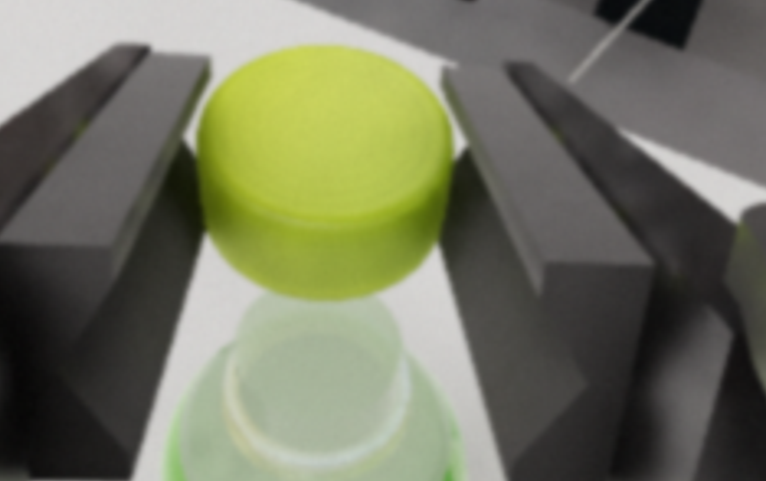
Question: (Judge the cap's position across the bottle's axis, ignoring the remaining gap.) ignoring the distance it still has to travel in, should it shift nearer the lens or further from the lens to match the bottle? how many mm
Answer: nearer the lens, 2.9 mm

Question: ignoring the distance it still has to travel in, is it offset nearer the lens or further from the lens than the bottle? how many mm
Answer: further from the lens, 2.9 mm

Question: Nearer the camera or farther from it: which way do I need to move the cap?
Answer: Nearer the camera.
